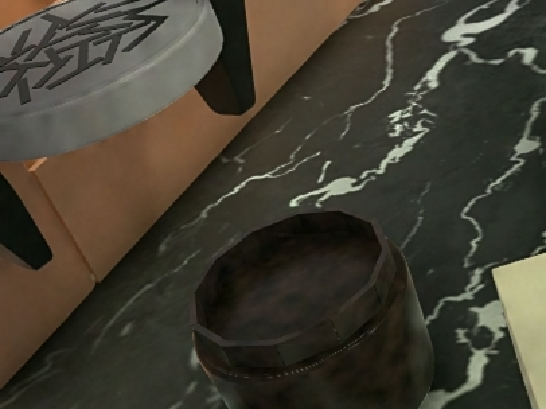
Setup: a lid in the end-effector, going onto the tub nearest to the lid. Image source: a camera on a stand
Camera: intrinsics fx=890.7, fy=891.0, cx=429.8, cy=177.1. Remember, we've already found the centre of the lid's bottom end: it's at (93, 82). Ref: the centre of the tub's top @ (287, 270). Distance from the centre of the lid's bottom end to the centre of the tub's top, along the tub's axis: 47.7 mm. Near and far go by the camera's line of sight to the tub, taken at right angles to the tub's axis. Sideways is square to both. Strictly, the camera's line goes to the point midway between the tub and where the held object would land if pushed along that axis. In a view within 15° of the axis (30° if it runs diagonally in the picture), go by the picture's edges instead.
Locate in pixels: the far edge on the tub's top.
(259, 224)

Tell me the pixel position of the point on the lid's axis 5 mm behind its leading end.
(80, 57)

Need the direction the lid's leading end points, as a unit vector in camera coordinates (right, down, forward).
[0.23, 0.79, 0.56]

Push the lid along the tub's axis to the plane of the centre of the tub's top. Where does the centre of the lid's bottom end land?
(200, 285)

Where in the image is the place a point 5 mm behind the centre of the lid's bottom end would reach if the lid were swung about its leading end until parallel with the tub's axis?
(79, 57)

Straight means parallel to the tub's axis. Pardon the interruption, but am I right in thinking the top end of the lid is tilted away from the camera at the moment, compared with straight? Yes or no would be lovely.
No

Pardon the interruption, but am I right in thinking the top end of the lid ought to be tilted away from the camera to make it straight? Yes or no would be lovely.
Yes

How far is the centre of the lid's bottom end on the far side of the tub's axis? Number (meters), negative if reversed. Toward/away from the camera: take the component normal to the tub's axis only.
0.009

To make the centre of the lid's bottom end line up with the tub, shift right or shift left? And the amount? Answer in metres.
right, 0.016 m
